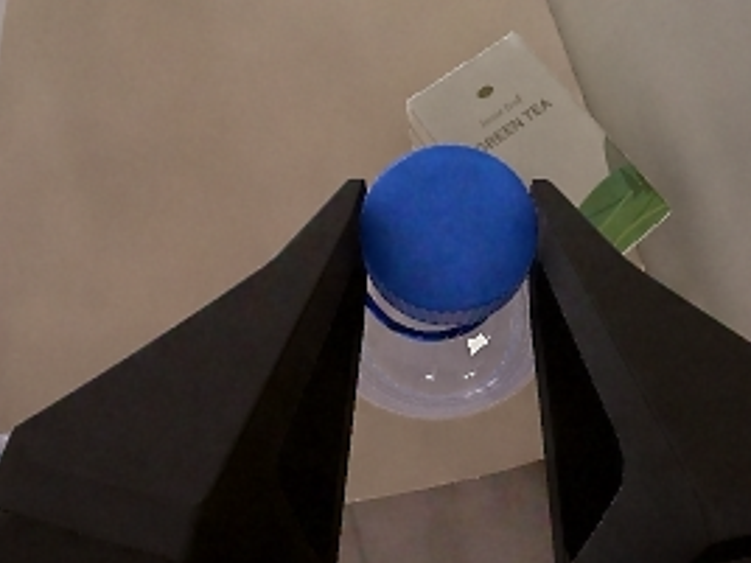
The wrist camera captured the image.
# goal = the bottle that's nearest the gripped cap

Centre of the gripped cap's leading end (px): (447, 243)
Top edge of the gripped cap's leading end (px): (447, 166)
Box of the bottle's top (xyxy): [360, 191, 501, 326]
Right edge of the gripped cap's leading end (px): (532, 242)
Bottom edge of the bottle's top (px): (430, 327)
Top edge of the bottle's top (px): (431, 189)
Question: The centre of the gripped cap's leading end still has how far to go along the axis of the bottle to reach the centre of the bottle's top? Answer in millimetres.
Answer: Can't tell exactly when looking along the axis: roughly 0 to 7 mm. A look from the side would settle it.
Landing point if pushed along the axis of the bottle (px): (447, 248)
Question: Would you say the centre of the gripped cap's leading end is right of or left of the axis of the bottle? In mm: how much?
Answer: 3.0 mm right
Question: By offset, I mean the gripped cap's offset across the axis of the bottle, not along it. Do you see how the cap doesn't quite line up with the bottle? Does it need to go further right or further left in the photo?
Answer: It needs to go further left.
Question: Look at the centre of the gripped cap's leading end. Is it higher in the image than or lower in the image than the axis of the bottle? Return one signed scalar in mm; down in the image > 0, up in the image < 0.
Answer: -1.7
